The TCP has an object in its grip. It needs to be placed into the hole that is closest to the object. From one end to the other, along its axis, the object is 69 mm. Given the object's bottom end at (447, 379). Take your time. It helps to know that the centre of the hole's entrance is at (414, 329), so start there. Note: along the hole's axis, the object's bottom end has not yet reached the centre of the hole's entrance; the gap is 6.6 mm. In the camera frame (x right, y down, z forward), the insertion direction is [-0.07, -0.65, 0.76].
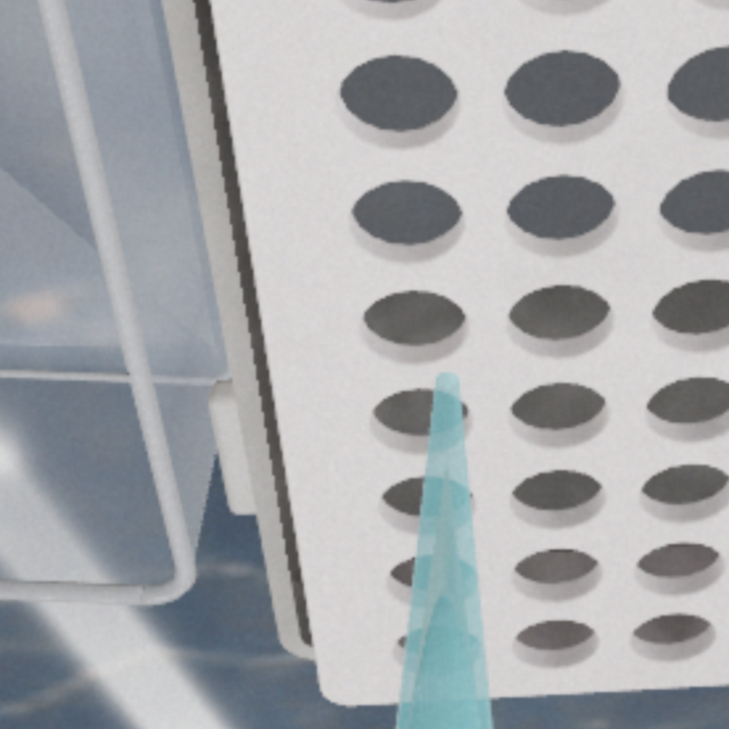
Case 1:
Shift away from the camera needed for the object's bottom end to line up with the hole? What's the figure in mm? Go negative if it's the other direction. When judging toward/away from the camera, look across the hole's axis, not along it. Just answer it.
2.1
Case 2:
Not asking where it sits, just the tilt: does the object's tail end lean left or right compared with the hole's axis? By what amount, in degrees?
1° left
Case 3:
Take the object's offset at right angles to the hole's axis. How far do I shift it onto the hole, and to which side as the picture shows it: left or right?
2.3 mm to the left
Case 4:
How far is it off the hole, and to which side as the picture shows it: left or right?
2.3 mm to the right
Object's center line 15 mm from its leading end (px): (445, 563)
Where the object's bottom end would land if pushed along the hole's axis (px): (446, 309)
